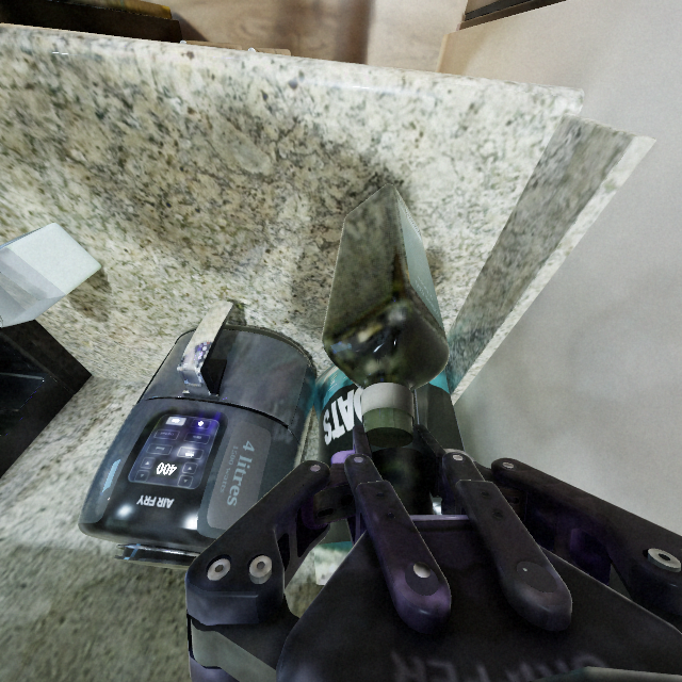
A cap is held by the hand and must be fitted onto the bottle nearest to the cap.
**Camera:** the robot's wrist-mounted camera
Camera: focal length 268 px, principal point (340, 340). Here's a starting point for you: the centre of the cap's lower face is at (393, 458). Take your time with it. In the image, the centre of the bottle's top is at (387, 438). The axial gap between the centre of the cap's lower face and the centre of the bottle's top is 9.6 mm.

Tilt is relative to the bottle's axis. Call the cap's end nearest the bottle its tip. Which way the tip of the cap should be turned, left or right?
It should be turned to the right.

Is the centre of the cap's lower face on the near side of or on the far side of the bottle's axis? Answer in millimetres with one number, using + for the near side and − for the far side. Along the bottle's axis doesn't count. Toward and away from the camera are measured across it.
-4

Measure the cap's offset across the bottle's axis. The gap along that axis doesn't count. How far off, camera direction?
4 mm too far from the camera.

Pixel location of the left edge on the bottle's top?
(363, 437)

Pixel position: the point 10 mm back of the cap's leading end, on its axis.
(396, 478)

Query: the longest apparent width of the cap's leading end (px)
58

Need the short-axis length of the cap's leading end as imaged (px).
21

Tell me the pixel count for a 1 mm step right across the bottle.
1.8

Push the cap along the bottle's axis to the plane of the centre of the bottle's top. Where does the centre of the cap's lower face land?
(392, 441)
